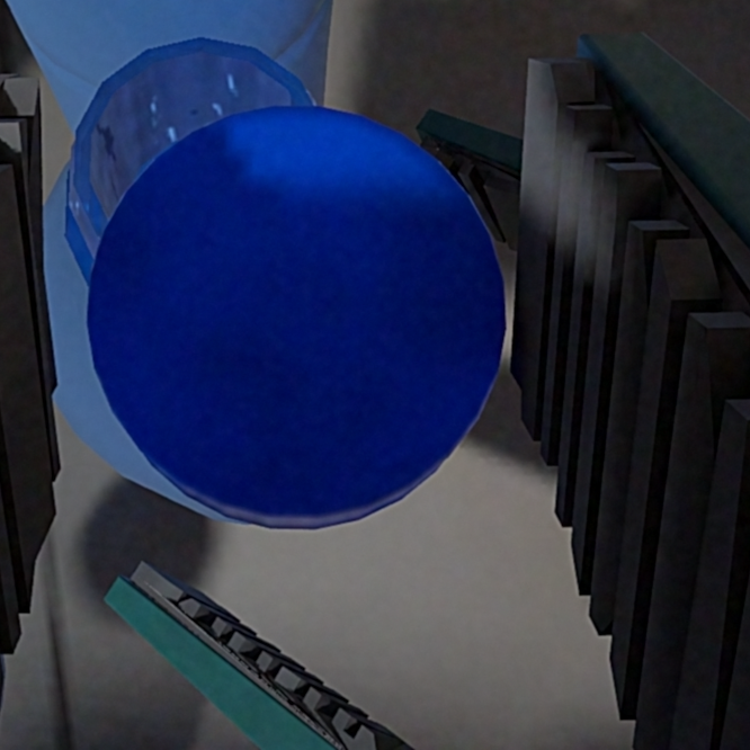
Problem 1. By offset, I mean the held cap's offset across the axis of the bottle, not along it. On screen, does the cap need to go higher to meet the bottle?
Yes
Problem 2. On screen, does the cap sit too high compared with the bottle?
No
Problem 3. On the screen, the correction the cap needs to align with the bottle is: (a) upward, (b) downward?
(a) upward
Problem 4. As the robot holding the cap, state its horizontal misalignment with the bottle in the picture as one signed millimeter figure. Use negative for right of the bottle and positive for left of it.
-8 mm
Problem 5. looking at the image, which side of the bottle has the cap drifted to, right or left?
right
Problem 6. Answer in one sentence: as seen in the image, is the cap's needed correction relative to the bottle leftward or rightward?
Its needed correction is leftward.
